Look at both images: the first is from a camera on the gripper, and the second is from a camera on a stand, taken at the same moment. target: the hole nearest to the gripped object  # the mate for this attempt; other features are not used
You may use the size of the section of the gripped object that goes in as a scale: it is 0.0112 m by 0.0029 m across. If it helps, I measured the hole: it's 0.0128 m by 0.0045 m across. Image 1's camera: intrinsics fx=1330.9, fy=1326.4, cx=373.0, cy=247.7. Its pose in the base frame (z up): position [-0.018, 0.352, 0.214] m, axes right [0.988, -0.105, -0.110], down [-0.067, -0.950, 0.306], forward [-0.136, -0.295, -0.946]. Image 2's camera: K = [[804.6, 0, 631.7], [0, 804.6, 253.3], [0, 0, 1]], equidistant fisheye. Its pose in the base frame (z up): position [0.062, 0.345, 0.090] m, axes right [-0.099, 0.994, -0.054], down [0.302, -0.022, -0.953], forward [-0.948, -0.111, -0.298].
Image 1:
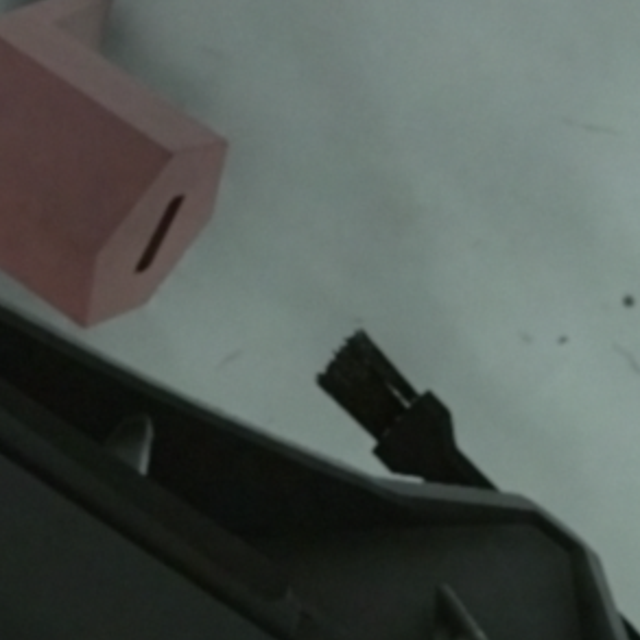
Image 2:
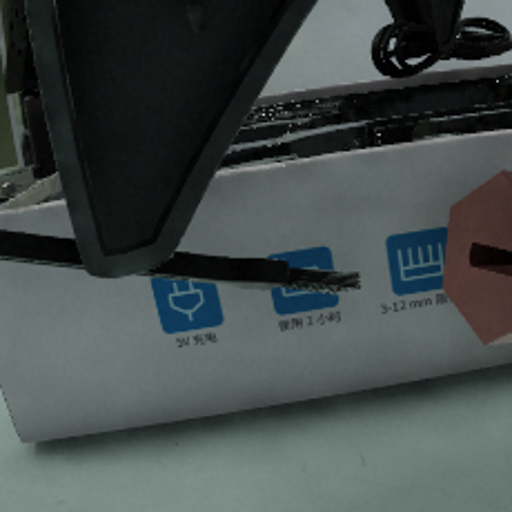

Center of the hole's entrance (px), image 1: (159, 235)
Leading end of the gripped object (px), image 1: (333, 351)
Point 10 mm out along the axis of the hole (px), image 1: (218, 275)
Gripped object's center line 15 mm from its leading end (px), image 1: (411, 433)
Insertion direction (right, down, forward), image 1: [-0.81, -0.54, 0.20]
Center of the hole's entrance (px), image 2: (491, 258)
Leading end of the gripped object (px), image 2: (352, 283)
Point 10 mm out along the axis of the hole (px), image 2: (447, 259)
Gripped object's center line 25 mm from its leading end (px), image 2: (200, 268)
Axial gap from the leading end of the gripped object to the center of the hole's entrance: 27.9 mm
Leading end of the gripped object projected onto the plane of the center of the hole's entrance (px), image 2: (484, 280)
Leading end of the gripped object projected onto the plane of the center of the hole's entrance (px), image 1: (169, 238)
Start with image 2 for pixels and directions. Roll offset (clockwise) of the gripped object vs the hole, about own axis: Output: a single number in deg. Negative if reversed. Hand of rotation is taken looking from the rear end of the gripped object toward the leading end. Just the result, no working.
-15
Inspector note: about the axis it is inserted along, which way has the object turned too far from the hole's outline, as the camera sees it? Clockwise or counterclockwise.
counterclockwise
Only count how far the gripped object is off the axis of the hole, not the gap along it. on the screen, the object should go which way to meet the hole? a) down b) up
b
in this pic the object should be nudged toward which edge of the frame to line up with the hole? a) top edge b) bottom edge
a
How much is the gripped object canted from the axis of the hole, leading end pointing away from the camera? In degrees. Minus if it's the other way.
-10
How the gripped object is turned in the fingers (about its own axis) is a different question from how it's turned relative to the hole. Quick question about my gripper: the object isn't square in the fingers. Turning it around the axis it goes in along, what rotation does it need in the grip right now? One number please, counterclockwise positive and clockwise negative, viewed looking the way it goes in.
-15°
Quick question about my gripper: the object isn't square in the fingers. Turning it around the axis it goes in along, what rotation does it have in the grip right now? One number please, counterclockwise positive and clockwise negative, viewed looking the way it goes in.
15°
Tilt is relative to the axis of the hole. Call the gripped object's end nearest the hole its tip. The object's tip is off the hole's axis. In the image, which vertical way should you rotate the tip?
Up
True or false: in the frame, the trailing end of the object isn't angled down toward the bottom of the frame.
True
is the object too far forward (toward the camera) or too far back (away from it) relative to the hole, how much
too far back, 2.2 mm
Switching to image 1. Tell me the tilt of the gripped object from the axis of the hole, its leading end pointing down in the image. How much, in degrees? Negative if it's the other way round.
-11
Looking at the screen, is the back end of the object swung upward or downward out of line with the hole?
downward
